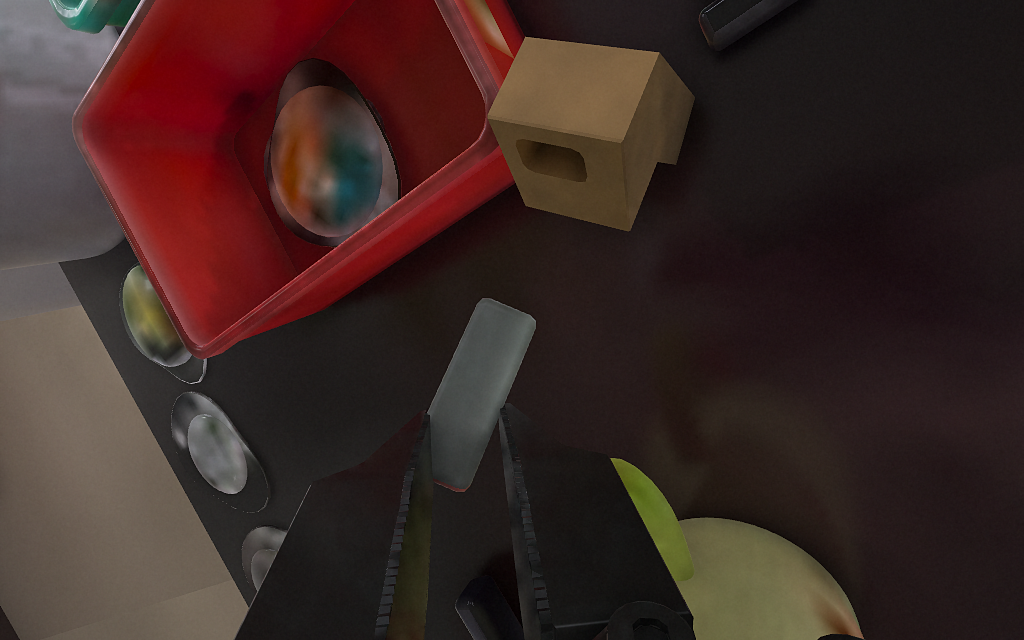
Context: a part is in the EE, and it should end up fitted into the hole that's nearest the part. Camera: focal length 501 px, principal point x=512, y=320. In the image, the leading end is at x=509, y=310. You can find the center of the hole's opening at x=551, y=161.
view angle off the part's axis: 73°
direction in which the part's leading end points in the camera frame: [0.38, -0.88, 0.28]
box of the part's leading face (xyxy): [481, 292, 539, 327]
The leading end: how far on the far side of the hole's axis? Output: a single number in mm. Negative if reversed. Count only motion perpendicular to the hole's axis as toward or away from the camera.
+8
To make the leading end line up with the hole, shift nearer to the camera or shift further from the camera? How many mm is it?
8 mm nearer
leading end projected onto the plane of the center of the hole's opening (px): x=563, y=186
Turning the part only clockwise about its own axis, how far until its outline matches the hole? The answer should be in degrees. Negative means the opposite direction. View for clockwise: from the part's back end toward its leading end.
-19
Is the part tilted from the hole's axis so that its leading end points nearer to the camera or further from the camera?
further
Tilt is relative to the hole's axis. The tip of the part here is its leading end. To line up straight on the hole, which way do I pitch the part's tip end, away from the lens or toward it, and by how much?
Toward the lens, 4°
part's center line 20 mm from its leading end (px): x=469, y=401
